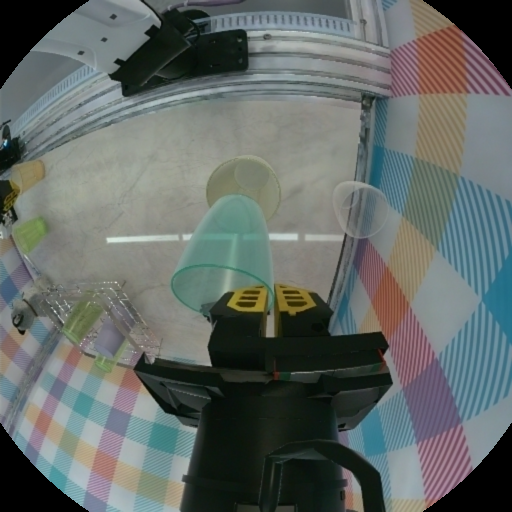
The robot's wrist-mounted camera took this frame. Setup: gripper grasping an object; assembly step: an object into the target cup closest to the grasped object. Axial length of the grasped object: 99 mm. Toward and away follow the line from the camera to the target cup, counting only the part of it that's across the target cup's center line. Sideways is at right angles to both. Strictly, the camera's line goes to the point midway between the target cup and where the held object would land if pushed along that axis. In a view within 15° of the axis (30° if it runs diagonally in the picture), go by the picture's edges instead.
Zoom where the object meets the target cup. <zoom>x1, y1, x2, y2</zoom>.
<zoom>110, 140, 300, 330</zoom>
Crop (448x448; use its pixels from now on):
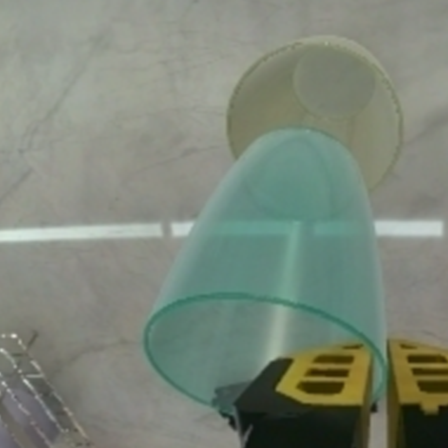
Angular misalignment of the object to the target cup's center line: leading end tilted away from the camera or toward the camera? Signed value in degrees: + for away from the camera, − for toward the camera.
-15
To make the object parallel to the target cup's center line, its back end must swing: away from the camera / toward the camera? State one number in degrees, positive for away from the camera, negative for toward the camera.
-15
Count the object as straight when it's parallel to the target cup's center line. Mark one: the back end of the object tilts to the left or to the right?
right
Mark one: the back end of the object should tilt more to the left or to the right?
left
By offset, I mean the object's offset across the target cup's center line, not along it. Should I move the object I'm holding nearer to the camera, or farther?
I should move it nearer.
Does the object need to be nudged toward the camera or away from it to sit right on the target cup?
Toward it
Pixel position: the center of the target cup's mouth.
x=312, y=131
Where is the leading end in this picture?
x=300, y=174
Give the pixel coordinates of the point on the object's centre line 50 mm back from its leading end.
x=284, y=258
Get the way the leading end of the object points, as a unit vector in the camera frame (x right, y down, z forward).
[0.06, -0.76, 0.65]
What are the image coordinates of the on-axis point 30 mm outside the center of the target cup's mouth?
x=303, y=153
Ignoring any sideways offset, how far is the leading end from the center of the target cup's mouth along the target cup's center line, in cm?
Can't tell exactly at this size: about 0.00 to 2.20 cm. A closer look would help.
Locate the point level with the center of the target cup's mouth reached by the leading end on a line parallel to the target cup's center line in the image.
x=303, y=167
